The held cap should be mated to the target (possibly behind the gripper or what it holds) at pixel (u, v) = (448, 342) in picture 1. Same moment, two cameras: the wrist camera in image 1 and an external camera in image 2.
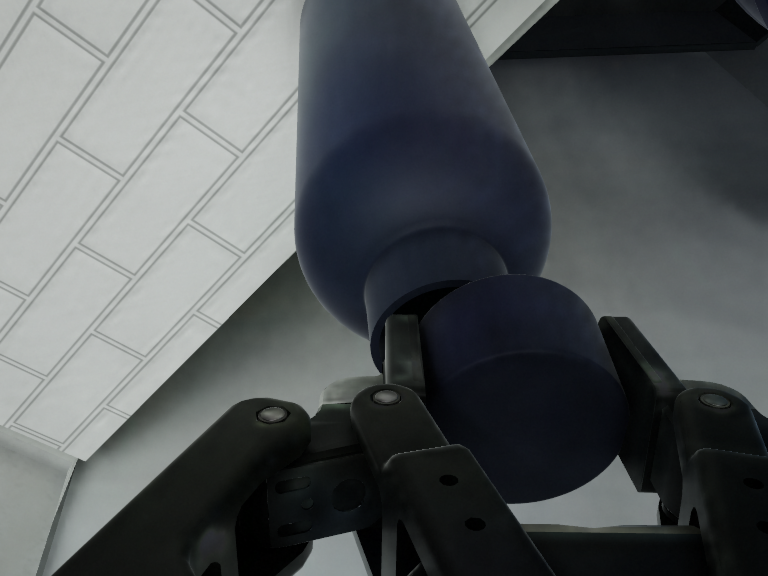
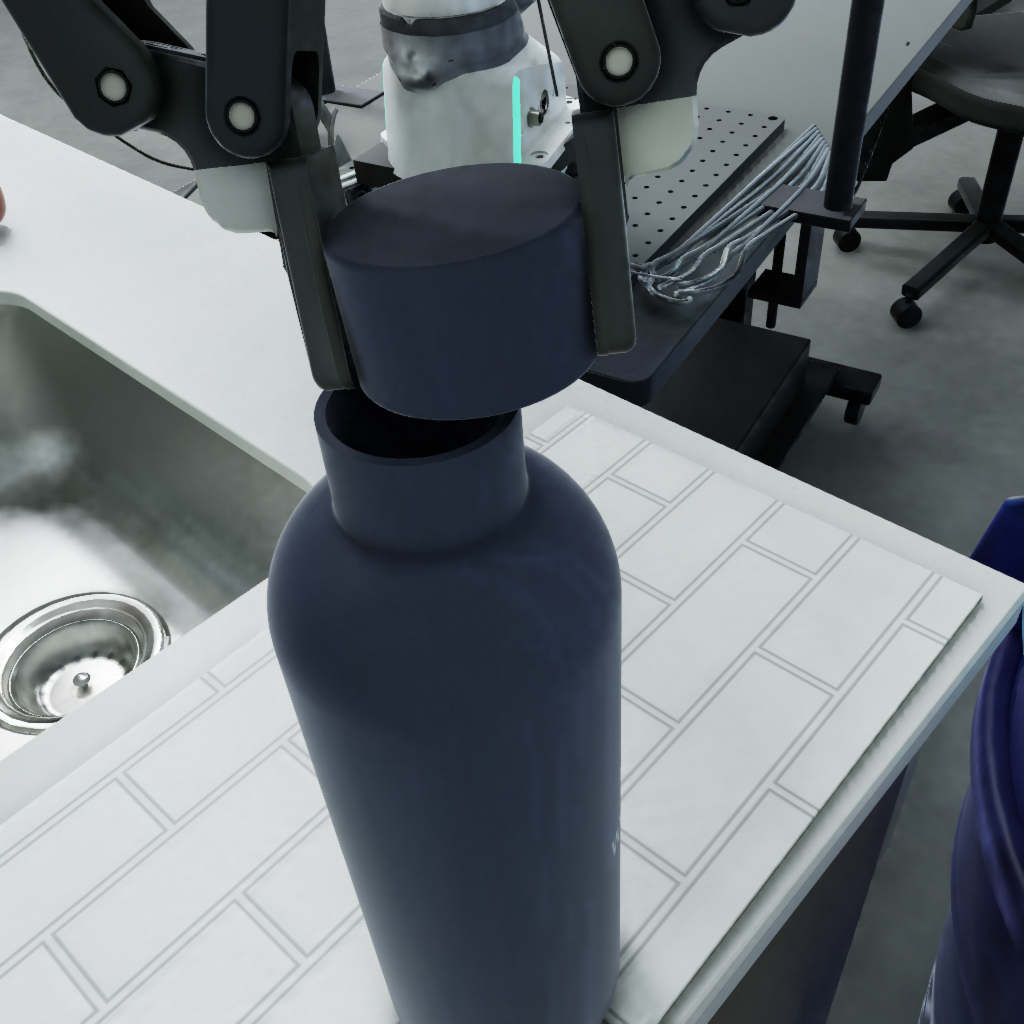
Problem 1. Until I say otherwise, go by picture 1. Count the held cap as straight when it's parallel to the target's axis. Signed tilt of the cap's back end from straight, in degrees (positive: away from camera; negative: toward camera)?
-5°
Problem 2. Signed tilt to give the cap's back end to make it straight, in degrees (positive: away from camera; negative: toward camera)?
+5°
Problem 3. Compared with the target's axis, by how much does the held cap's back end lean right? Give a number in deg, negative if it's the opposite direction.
-3
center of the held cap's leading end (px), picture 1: (504, 351)
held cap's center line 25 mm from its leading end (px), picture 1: (520, 430)
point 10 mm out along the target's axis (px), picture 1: (454, 372)
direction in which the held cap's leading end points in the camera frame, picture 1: [0.00, -0.56, 0.83]
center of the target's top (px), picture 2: (417, 401)
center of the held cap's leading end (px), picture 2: (479, 355)
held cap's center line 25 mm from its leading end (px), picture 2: (453, 218)
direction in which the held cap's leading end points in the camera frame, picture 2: [0.15, 0.78, 0.60]
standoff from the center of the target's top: 7.0 mm
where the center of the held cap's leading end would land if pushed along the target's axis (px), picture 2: (482, 388)
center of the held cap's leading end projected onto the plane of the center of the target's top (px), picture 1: (498, 330)
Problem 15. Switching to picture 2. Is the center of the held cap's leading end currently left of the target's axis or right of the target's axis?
right
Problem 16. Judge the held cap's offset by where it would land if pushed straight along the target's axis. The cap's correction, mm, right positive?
-11.9 mm
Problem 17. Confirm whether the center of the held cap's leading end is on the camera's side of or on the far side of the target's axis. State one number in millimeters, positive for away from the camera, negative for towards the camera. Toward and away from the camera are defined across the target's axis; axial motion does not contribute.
1.5
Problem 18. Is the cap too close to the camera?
No.
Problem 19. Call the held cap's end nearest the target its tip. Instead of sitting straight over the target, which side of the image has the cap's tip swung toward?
Right
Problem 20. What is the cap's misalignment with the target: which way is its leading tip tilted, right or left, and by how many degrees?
Right, 4 degrees
